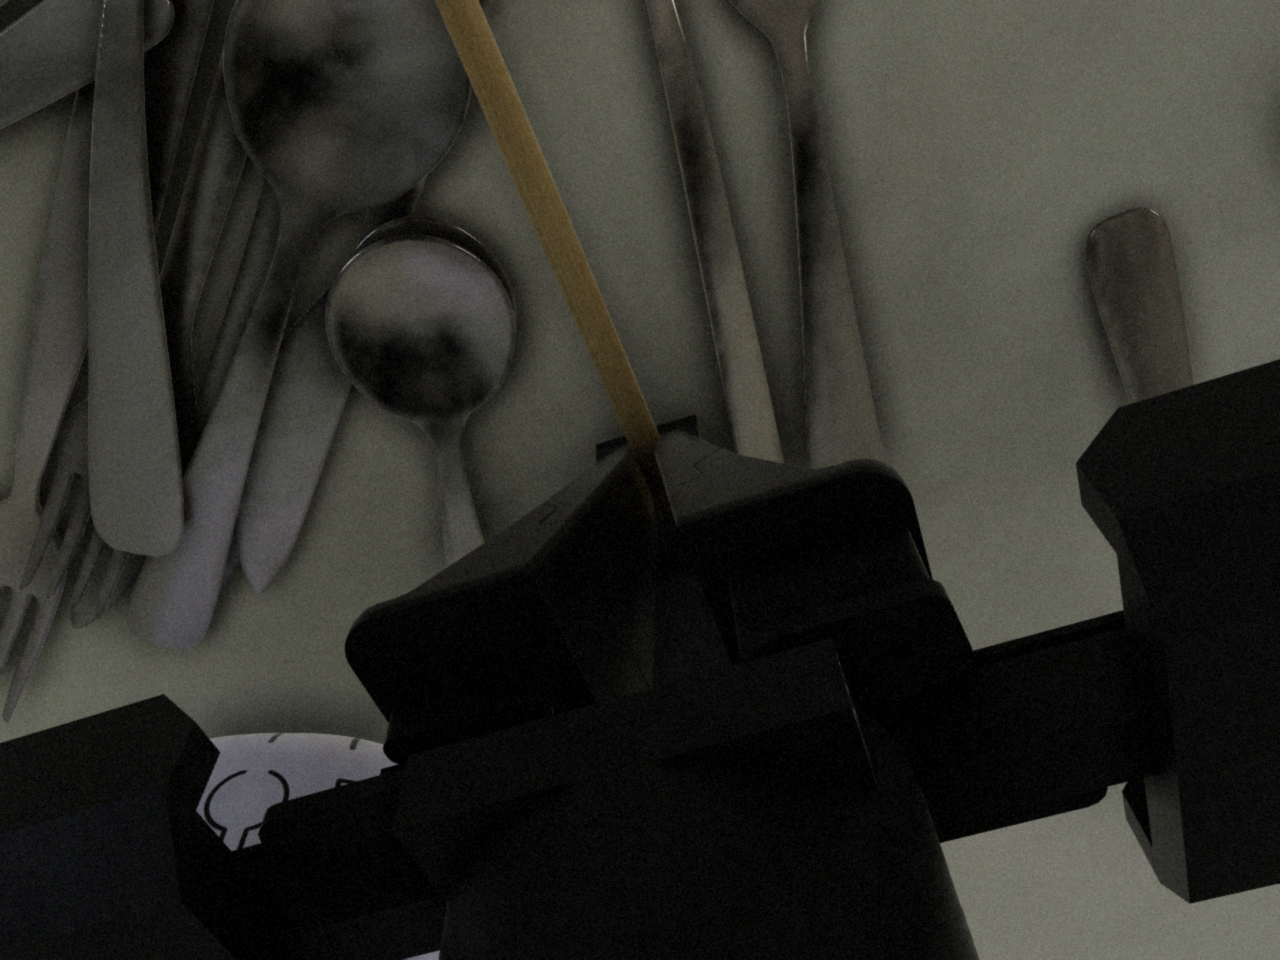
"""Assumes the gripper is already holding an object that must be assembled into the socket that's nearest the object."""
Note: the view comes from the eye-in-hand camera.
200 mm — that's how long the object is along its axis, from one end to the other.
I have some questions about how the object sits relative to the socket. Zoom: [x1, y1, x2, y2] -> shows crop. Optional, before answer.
[600, 410, 750, 560]
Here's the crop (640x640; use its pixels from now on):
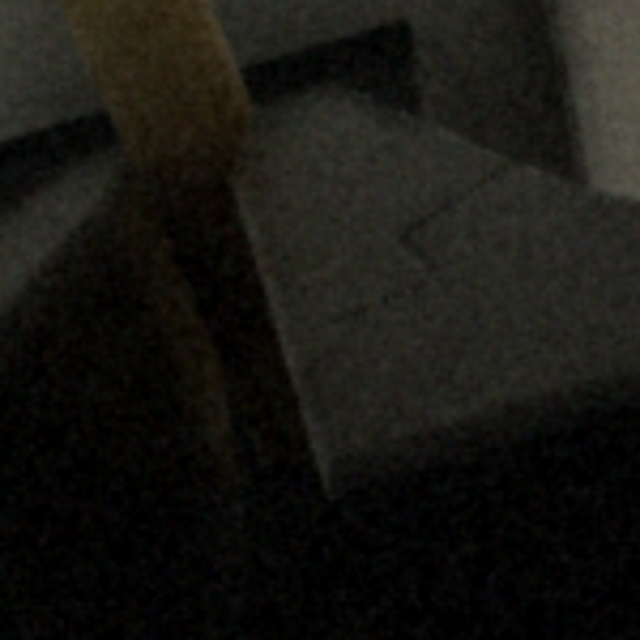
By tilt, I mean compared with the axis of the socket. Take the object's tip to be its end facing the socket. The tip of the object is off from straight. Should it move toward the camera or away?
toward
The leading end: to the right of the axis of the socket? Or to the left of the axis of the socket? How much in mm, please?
0.0 mm
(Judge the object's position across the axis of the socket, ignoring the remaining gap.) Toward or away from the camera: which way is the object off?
Toward the camera
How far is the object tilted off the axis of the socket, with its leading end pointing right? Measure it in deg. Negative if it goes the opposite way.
2
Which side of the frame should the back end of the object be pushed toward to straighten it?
Right
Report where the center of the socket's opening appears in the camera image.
(313, 417)
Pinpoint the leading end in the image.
(317, 427)
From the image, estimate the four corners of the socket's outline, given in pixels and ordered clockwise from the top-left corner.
(231, 395), (386, 349), (398, 441), (238, 487)
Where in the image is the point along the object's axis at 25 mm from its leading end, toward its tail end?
(145, 25)
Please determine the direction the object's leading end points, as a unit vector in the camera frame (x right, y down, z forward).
[0.32, 0.73, 0.60]
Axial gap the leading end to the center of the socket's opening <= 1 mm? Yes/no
yes
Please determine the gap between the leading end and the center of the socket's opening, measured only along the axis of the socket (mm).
0.6 mm
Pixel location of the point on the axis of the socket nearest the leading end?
(309, 408)
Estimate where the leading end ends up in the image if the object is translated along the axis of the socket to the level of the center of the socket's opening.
(320, 436)
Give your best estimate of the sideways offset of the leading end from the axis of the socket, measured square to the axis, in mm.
1.7 mm
